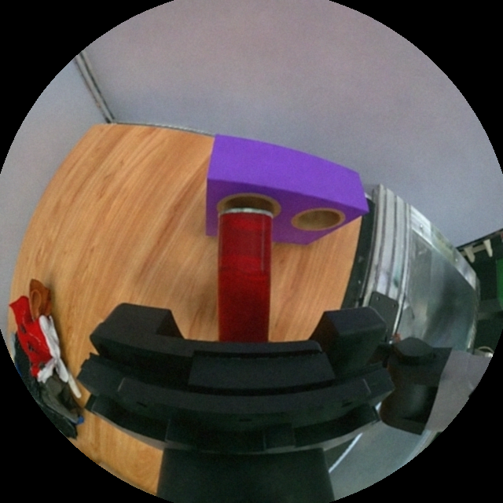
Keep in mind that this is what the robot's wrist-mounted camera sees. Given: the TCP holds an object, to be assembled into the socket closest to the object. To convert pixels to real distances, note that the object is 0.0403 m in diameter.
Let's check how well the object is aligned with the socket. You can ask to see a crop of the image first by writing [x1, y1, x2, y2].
[120, 160, 360, 400]
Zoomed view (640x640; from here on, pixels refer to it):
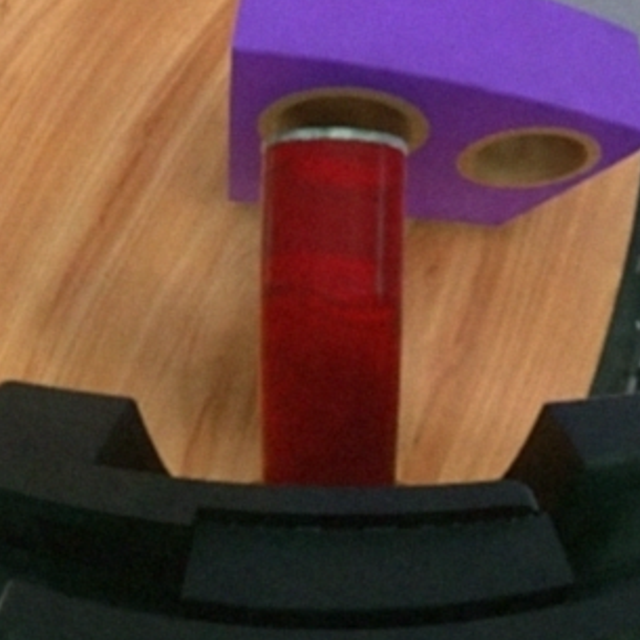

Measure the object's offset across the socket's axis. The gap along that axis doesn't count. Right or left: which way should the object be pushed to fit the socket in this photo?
It should be pushed to the right.

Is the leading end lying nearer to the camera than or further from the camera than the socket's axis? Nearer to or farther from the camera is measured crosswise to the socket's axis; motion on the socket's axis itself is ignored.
Nearer

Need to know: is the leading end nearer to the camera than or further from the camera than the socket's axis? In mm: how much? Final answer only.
5.0 mm nearer

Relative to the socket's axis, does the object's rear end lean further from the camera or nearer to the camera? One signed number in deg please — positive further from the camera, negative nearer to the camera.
13

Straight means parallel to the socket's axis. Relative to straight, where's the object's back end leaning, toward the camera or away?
It's leaning away from the camera.
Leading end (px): (334, 145)
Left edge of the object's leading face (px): (262, 144)
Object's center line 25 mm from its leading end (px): (332, 235)
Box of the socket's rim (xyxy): [272, 96, 414, 161]
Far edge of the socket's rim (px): (341, 161)
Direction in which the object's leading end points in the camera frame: [0.02, -1.00, 0.02]
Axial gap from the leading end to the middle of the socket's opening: 6.7 mm
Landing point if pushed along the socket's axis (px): (335, 124)
